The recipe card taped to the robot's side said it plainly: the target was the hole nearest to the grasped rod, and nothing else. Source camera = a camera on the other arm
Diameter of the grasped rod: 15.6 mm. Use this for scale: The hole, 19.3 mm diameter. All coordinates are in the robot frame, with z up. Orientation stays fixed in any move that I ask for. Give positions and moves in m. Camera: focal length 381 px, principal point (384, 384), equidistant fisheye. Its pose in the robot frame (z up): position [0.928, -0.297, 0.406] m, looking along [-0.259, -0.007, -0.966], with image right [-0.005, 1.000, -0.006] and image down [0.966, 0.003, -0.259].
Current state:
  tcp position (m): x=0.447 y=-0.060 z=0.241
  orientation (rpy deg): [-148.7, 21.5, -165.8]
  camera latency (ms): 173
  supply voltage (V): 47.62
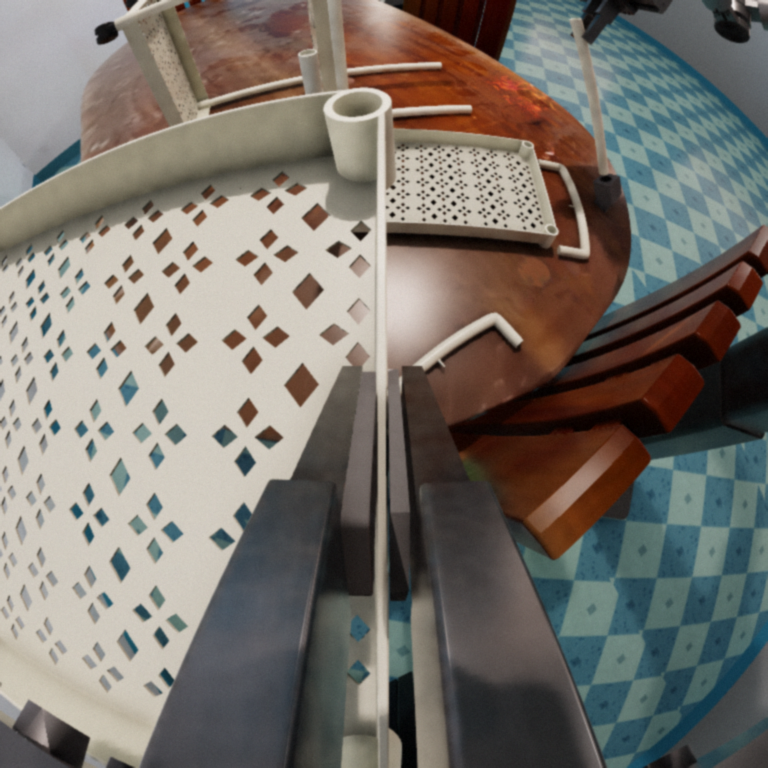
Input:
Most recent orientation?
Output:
[-148.7, 21.5, -165.8]
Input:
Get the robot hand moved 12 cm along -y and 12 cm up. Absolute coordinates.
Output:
x=0.447 y=-0.180 z=0.361
